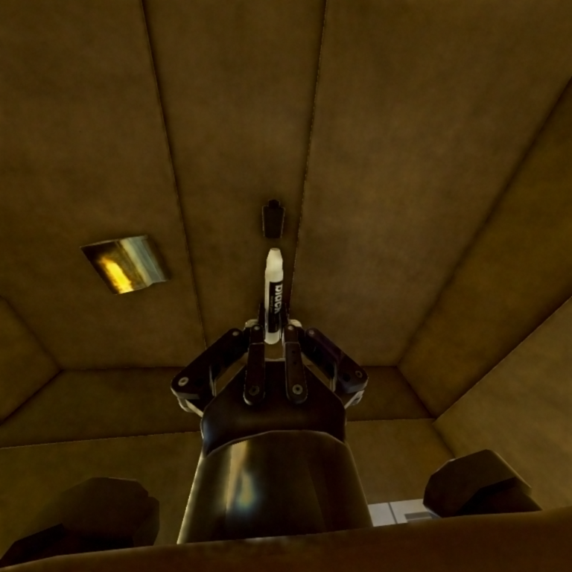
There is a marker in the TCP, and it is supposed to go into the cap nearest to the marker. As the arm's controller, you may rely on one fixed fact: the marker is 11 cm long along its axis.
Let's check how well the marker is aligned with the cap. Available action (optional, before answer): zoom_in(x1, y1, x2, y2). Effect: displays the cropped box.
zoom_in(230, 200, 330, 300)
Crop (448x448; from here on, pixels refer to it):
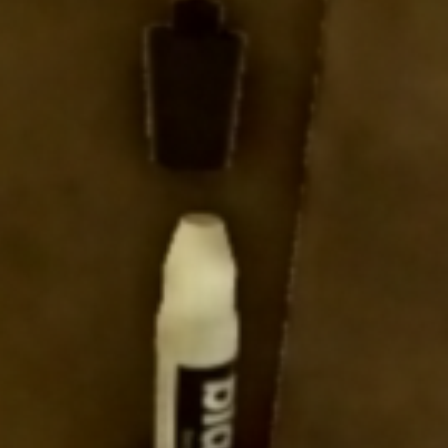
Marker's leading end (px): (201, 220)
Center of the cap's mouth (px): (190, 160)
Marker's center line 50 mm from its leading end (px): (193, 431)
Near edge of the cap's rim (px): (189, 169)
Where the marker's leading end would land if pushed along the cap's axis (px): (204, 161)

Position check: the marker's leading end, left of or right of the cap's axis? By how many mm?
Right, 2.7 mm

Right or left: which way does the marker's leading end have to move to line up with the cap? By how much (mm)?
Left, 2.7 mm

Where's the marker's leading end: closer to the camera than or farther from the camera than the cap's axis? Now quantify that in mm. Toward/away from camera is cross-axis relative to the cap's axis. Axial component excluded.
Unclear from this view: somewhere between 6.0 mm closer and 6.0 mm farther. I'd look again from closer, or from another side.

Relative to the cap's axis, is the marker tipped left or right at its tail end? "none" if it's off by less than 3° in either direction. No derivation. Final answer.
none
